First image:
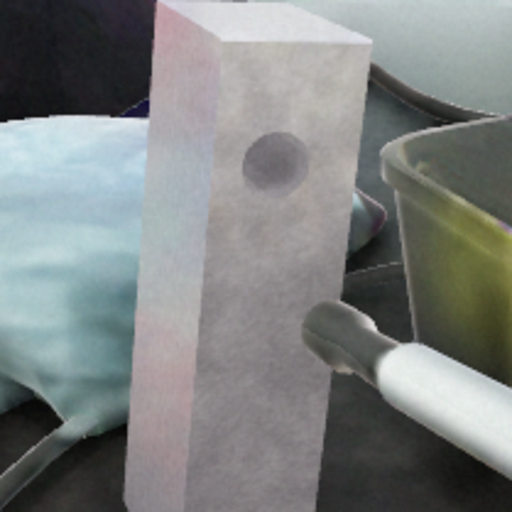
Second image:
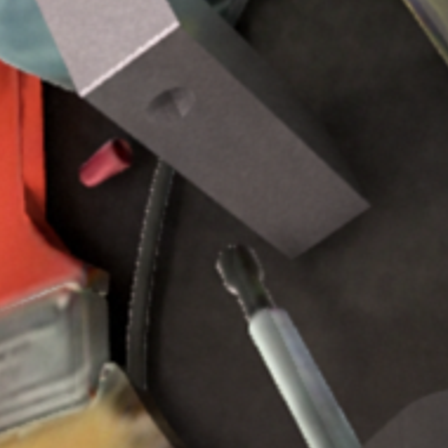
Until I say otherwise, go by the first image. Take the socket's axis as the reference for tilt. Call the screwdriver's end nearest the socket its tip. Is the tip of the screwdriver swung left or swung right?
It's swung left.

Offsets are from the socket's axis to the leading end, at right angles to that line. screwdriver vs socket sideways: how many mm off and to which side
4.8 mm, left

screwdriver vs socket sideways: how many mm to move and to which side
4.8 mm, right

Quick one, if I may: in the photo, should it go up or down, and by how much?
Up, 8.1 mm

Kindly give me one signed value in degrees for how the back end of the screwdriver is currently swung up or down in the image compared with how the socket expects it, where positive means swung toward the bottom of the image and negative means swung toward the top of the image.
-10°
